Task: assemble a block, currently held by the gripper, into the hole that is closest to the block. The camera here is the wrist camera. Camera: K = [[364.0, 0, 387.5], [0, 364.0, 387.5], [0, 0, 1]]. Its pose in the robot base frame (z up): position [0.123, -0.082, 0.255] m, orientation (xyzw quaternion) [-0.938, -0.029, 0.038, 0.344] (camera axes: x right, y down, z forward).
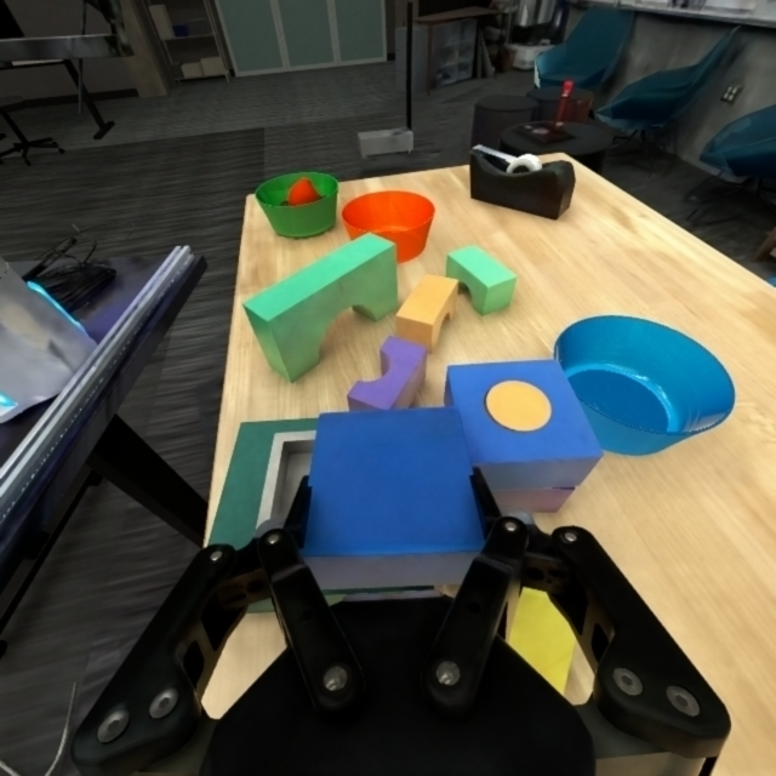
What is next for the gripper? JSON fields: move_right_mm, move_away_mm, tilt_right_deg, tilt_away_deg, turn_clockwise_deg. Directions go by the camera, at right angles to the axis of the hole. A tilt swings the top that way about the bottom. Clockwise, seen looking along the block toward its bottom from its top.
{"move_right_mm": -28.8, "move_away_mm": 31.6, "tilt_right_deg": -2, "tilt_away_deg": -7, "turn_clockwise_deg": 0}
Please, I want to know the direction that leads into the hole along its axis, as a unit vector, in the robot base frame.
[0.00, 0.00, -1.00]
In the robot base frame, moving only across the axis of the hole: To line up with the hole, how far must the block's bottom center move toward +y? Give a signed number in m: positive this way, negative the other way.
+0.0194
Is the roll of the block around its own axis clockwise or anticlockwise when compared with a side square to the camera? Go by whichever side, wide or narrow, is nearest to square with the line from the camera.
Clockwise
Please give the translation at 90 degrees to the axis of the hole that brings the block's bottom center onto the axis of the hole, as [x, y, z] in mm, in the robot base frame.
[-38.1, 19.4, 0.0]
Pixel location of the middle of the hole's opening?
[336, 492]
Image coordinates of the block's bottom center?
[393, 509]
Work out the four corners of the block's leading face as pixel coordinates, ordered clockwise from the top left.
[329, 454], [452, 448], [479, 583], [314, 591]
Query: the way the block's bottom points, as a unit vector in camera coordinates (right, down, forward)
[0.05, 0.73, 0.68]
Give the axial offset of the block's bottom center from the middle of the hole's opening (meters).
0.0274
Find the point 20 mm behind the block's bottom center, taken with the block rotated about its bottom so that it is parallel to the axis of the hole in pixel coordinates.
[391, 493]
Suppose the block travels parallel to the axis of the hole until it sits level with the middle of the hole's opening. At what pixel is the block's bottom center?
[395, 527]
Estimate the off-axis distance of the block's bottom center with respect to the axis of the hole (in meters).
0.0428
